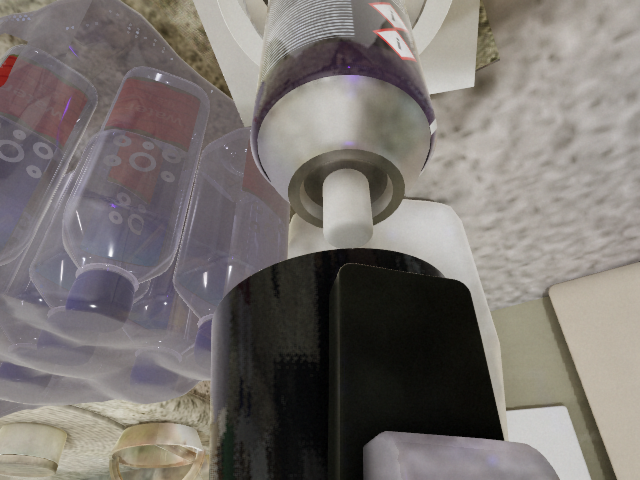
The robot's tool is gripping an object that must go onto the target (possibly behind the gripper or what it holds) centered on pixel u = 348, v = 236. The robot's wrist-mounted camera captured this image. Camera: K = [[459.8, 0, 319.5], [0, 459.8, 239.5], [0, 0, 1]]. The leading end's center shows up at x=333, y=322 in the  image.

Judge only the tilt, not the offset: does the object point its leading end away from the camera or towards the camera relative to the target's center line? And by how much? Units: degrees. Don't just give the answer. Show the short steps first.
If it were straight, the object would be seen about 62° from end-on
It's seen about 61° from end-on
Its back end leans 62 - 61 = 1° towards the camera, so its leading end points away from the camera
So: Away, 1 degree
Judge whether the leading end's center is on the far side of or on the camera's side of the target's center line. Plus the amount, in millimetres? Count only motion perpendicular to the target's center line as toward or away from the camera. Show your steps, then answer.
Leading end at x=333, y=322, target at x=348, y=236
Gap along the axis ≈ 20.2 mm
Pushed straight on, it lands at x=331, y=248
Its miss has a component of 11.5 px away from the camera
Scale that way ≈ 2.54 px/mm
Offset = 11.5 / 2.54 = 4.5 mm
So: Far side, 4.5 mm
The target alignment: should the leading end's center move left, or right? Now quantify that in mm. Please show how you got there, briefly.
Leading end at x=333, y=322, target at x=348, y=236
Gap along the axis ≈ 20.2 mm
Pushed straight on, it lands at x=331, y=248
Its miss has a component of 17.7 px left
Scale that way ≈ 4.14 px/mm
Offset = 17.7 / 4.14 = 4.3 mm
So: Right, 4.3 mm
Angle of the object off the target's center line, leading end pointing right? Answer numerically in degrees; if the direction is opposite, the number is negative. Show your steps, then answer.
Leading end at x=333, y=322
10 mm back along its center line: x=340, y=365
If it were straight, that would be at x=335, y=365
The difference has a component of 5.7 px right
At about 4.88 px/mm, that's 5.7 / 4.88 = 1.2 mm
Its back end leans asin(1.2 / 10) = 7° that way, so its leading end points left
So: -7
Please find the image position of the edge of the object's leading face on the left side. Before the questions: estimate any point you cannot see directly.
x=215, y=339
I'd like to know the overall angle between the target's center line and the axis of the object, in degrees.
7 degrees
